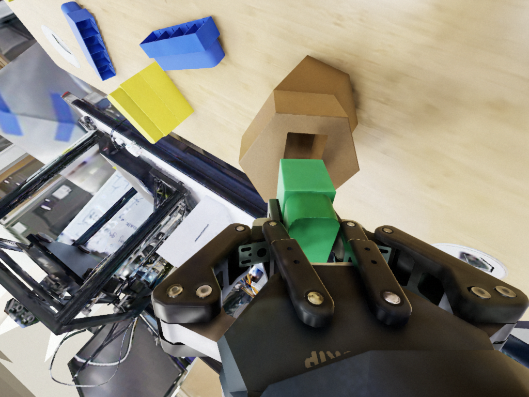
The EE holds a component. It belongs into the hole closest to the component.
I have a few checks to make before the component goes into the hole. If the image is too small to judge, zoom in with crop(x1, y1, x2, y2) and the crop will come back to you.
crop(210, 80, 410, 280)
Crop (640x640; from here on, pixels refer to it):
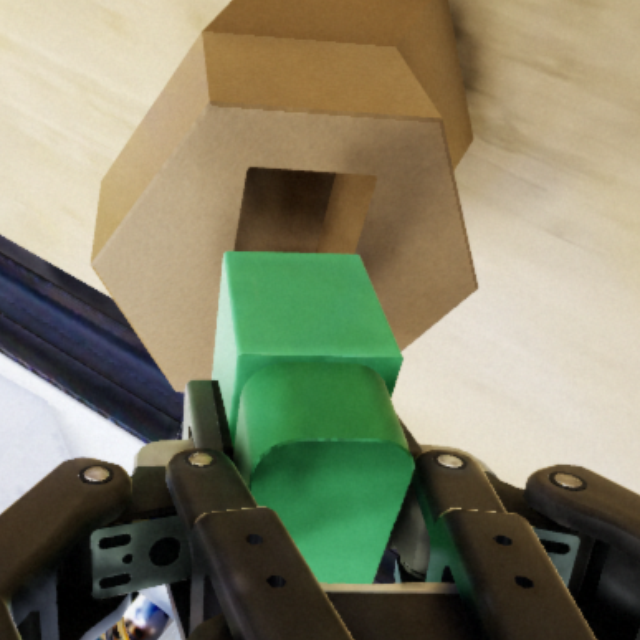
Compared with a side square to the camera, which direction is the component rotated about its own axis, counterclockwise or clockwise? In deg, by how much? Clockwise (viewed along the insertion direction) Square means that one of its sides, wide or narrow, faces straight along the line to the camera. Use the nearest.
Clockwise, 16.0 deg
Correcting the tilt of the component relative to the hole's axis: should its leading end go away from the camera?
No
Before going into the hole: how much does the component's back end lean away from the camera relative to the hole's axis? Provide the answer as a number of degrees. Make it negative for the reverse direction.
-4.0
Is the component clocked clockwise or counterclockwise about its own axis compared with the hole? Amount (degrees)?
Counterclockwise, 2.4 deg
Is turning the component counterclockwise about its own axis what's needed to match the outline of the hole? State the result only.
No
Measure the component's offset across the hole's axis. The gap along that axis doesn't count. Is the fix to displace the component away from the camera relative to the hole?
No
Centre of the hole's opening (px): (288, 278)
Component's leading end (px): (274, 361)
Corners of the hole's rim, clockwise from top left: (247, 166), (378, 175), (319, 366), (215, 360)
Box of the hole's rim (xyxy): [215, 166, 378, 366]
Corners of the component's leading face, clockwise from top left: (223, 250), (361, 253), (315, 449), (205, 447)
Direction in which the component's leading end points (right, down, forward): [-0.01, -0.64, 0.77]
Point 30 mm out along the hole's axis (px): (303, 351)
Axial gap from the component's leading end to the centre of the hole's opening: 27.0 mm
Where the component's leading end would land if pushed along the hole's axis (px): (263, 296)
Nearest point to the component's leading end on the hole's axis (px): (301, 342)
